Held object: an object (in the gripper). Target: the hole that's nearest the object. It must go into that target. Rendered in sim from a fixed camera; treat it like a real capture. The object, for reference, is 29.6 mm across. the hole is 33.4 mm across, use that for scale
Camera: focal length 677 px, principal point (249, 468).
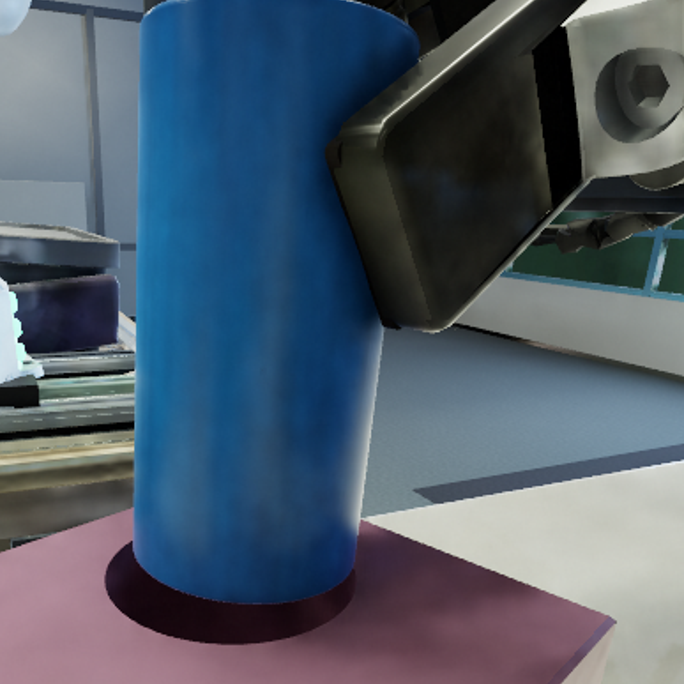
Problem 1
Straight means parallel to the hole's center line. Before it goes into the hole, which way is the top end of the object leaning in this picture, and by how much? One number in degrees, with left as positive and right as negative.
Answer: -2.6°

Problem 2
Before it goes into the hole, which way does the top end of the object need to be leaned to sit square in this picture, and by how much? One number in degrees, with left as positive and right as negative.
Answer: 2.6°
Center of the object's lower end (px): (243, 550)

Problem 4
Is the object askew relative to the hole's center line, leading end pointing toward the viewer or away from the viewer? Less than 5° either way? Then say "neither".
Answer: neither

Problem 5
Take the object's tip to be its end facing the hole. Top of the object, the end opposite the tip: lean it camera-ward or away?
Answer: Camera-ward
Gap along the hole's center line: 2.1 mm
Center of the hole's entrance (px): (231, 569)
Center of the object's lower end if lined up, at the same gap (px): (231, 555)

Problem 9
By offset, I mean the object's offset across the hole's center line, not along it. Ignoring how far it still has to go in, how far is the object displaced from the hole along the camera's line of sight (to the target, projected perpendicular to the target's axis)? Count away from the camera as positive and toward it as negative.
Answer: +1.4 mm

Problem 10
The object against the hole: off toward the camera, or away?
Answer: away
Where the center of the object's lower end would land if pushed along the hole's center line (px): (243, 564)
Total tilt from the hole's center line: 3.6°
